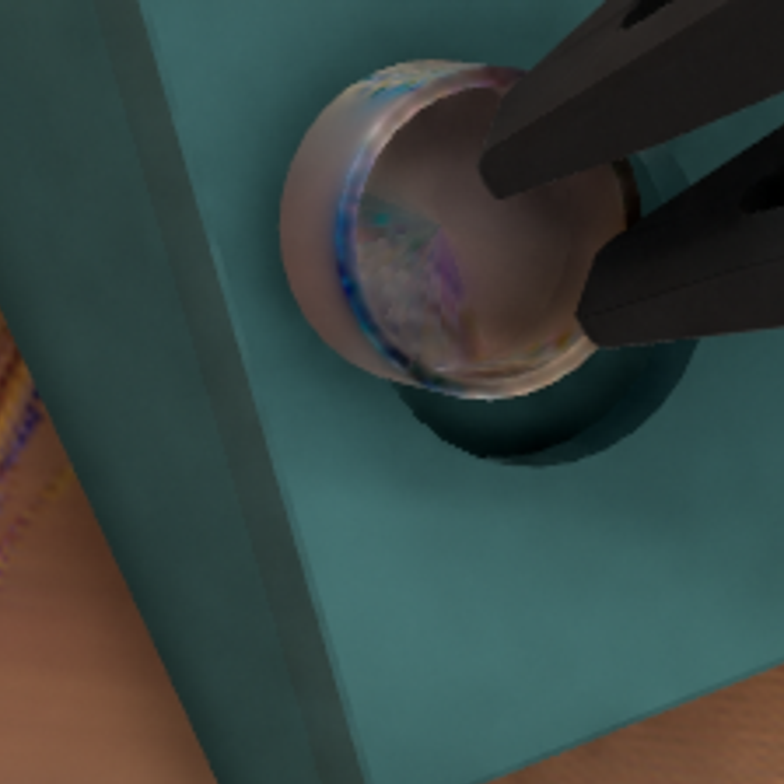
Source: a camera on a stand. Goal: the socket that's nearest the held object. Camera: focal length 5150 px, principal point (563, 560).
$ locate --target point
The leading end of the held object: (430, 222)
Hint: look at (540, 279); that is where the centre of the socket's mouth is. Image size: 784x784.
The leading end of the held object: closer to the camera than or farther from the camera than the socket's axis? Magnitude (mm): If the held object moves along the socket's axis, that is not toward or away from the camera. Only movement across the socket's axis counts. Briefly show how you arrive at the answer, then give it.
Leading end at (430, 222), socket at (540, 279)
Gap along the axis ≈ 5.5 mm
Pushed straight in, it lands at (404, 218)
Its miss has a component of 144.6 px closer to the camera
Scale that way ≈ 10.88 px/mm
Offset = 144.6 / 10.88 = 13.3 mm
So: closer, 13.3 mm

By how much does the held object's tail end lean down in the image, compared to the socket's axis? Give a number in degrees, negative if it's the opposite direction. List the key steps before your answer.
Leading end at (430, 222)
10 mm back along its center line: (479, 231)
If it were straight, that would be at (479, 231)
The difference has a component of 0.3 px down in the image
At about 12.43 px/mm, that's 0.3 / 12.43 = 0.0 mm
Its tail end leans asin(0.0 / 10) = 0° that way
So: 0

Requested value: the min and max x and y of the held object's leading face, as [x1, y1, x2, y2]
[281, 61, 576, 383]

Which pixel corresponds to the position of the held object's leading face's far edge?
(575, 248)

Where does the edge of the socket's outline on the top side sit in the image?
(574, 91)

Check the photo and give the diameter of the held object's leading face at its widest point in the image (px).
324 px

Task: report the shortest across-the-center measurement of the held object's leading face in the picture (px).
296 px
